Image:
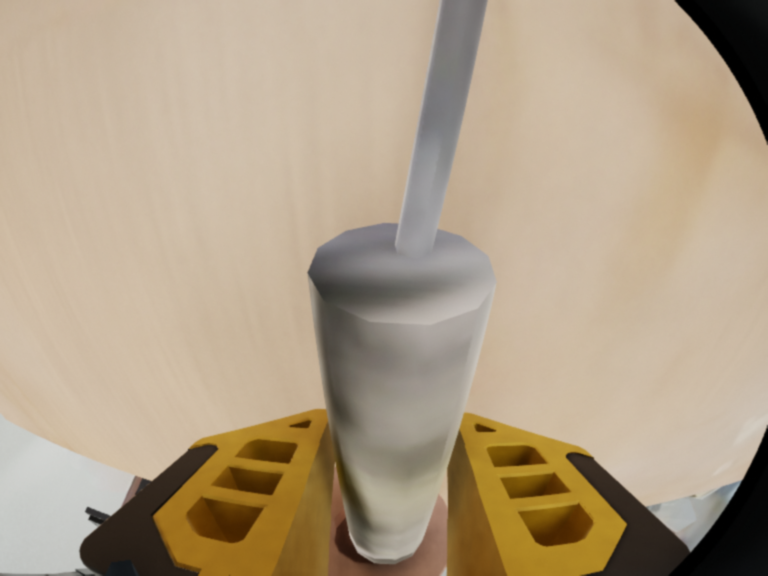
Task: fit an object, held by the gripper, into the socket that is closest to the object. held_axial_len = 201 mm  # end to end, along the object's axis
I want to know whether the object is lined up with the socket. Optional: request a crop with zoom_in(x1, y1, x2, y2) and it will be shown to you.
zoom_in(270, 336, 510, 576)
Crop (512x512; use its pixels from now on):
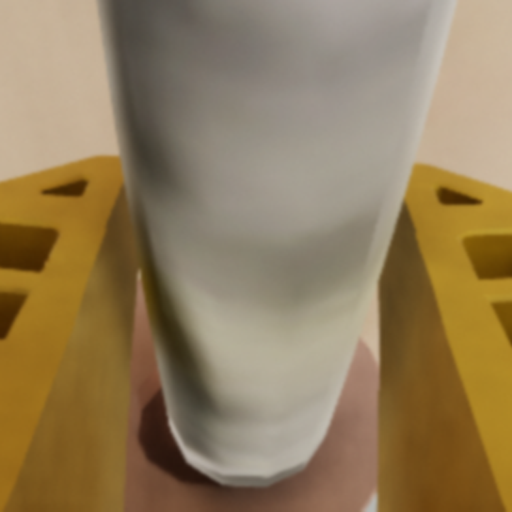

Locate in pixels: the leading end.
[248, 417]

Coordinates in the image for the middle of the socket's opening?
[210, 415]

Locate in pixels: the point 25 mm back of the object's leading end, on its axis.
[254, 367]

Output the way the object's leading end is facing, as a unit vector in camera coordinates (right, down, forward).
[-0.03, 0.81, 0.58]

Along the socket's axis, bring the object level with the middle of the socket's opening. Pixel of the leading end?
[248, 421]

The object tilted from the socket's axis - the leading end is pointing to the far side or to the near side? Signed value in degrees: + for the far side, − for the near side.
1

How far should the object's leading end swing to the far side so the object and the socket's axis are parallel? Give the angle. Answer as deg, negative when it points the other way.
-1

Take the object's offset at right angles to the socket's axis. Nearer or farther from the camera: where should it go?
farther

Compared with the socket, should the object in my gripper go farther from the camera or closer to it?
It should go farther from the camera.

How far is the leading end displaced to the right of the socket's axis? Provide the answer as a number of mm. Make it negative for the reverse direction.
6.6
